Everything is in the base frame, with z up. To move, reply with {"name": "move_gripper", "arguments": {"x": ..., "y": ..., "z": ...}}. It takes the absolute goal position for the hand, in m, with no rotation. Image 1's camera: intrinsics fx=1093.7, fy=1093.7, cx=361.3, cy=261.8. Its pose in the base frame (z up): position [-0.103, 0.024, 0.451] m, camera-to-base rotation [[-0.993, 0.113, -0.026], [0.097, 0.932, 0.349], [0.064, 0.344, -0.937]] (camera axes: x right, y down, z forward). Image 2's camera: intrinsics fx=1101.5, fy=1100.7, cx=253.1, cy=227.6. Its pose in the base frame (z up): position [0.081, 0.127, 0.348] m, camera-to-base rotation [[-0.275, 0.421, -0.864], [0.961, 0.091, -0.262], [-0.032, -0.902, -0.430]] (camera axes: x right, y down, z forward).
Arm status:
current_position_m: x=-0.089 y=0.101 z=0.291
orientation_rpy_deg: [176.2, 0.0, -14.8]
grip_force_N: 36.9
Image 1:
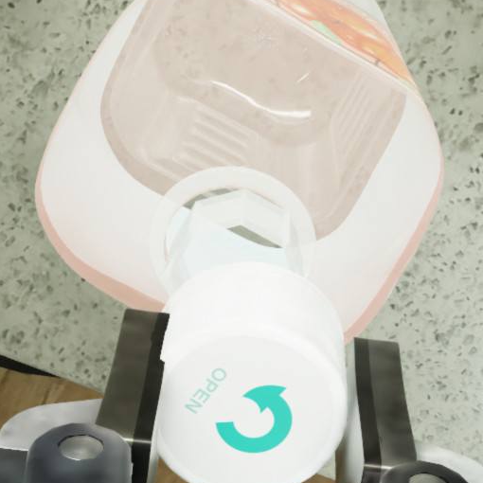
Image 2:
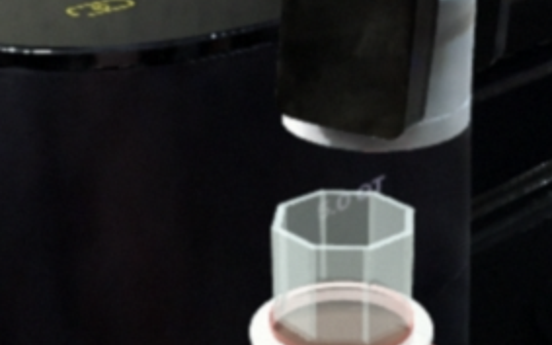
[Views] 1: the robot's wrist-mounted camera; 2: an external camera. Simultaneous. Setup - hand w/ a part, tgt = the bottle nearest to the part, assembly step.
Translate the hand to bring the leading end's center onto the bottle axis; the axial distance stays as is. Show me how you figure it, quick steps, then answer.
Now at x=-0.089 y=0.101 z=0.291
Move by x=0.003 y=-0.004 z=0.000
x: -0.089 + 0.003 = -0.086
y: 0.101 - 0.004 = 0.097
z: 0.291 + 0.000 = 0.291
Answer: {"name": "move_gripper", "arguments": {"x": -0.086, "y": 0.097, "z": 0.291}}
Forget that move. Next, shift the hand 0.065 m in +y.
{"name": "move_gripper", "arguments": {"x": -0.089, "y": 0.166, "z": 0.291}}
